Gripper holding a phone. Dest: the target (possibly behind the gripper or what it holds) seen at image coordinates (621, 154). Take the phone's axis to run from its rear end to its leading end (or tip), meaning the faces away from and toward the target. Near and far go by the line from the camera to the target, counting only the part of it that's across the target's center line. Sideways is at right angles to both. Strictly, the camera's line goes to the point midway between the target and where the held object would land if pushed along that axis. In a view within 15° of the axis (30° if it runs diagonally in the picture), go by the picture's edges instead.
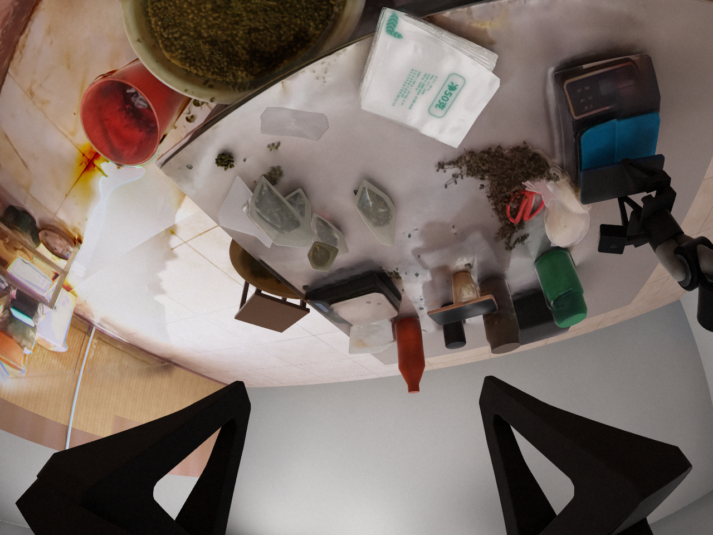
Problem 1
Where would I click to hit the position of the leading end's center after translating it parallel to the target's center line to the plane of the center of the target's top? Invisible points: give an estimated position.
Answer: x=613, y=166
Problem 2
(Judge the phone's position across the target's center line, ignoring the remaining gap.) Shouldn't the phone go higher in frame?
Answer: Yes
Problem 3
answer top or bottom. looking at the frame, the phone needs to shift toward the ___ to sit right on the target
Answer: top
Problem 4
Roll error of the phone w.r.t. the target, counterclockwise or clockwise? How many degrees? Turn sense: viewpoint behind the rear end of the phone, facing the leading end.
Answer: Clockwise, 0.2°
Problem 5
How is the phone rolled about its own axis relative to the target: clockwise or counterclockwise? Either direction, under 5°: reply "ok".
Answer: ok
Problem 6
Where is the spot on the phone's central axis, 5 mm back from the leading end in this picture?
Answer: x=623, y=179
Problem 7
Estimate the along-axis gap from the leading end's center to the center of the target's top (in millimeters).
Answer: 29 mm
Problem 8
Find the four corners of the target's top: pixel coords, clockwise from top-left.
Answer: x=579, y=133, x=661, y=109, x=652, y=171, x=579, y=196
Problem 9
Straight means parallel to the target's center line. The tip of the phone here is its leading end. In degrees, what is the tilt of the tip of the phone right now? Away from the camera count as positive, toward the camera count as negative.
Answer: +7.1°
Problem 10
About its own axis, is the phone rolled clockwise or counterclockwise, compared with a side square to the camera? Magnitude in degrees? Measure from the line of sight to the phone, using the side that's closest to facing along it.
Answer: Clockwise, 30.9°
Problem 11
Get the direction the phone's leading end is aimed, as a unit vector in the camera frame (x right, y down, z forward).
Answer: [0.13, -0.83, 0.55]
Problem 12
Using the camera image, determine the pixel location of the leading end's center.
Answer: x=622, y=177
